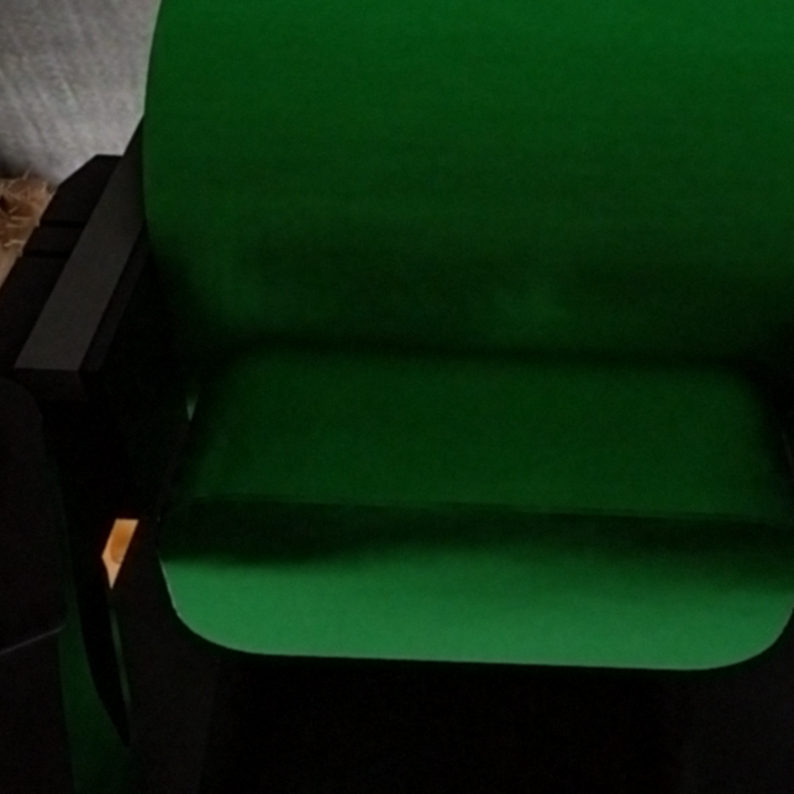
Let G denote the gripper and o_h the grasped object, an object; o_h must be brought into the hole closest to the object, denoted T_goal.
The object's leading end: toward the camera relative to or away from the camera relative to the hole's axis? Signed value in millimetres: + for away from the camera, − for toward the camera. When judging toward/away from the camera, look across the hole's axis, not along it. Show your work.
Leading end at (482, 442), hole at (463, 616)
Gap along the axis ≈ 32.3 mm
Pushed straight in, it lands at (472, 577)
Its miss has a component of 39.1 px away from the camera
Scale that way ≈ 6.87 px/mm
Offset = 39.1 / 6.87 = 5.7 mm
=> 5.7
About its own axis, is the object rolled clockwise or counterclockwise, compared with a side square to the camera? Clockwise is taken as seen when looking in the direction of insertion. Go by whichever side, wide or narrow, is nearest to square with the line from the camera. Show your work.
Across its leading end, its midline runs from (228, 431) to (733, 453)
Square to the camera, that would run from (231, 422) to (735, 462)
So it's rolled about 2° counterclockwise
=> Counterclockwise
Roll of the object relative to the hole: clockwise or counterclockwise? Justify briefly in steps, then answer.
Across its leading end, its midline runs from (228, 431) to (733, 453)
Matched to the hole, that would run from (231, 422) to (735, 463)
So it's rolled about 3° counterclockwise
=> Counterclockwise
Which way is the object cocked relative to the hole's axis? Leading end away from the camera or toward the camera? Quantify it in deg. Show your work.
If it were straight, the object would be seen about 36° from end-on
It's seen about 36° from end-on
Its rear end leans 36 - 36 = 0°
=> 0°
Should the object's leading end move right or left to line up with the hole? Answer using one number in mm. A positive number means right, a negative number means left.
-0.9
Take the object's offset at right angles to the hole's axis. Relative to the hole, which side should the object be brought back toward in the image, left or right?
Left
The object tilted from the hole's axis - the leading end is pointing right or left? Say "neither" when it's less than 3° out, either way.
neither
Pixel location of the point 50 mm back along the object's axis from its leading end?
(508, 107)
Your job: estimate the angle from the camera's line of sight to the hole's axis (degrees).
26°
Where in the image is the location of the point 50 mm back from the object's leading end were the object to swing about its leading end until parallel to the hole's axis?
(508, 110)
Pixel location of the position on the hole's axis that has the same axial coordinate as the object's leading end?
(472, 482)
